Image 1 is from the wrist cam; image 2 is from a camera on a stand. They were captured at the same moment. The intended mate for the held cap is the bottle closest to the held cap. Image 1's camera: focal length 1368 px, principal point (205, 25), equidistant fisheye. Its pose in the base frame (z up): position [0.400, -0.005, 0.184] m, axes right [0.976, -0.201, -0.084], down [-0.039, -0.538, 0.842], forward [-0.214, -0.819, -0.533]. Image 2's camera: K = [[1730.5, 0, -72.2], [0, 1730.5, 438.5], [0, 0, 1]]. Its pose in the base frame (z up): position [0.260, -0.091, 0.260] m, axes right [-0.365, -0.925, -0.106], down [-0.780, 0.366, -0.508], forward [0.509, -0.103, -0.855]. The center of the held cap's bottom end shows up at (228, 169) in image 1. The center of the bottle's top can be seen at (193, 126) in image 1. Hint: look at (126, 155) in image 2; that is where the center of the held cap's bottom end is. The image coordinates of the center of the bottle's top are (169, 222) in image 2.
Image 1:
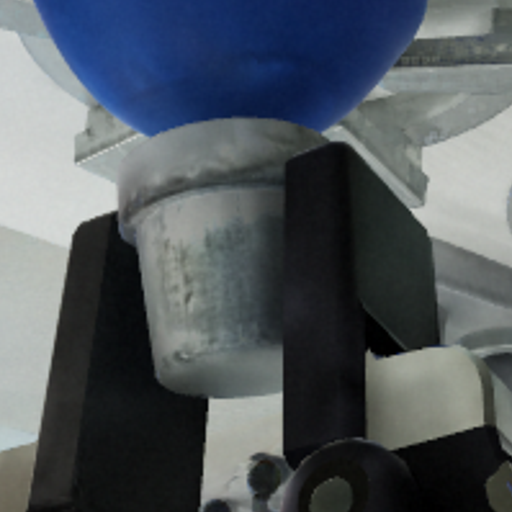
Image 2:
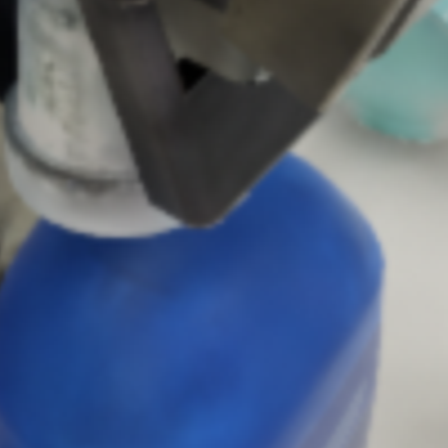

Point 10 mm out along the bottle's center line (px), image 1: (186, 202)
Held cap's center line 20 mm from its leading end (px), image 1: (242, 336)
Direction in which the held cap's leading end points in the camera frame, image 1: [-0.07, -0.85, 0.53]
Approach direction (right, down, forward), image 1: [0.08, -0.84, 0.53]
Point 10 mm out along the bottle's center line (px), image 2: (170, 163)
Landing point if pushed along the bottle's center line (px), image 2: (127, 197)
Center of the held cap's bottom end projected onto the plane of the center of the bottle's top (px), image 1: (233, 114)
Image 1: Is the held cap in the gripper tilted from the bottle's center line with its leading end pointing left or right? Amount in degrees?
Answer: Left, 8.7 deg
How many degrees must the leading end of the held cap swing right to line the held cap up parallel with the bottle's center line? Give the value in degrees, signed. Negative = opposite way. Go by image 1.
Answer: 8.7
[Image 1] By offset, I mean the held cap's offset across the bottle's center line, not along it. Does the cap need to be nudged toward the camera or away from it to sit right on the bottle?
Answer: Away from it
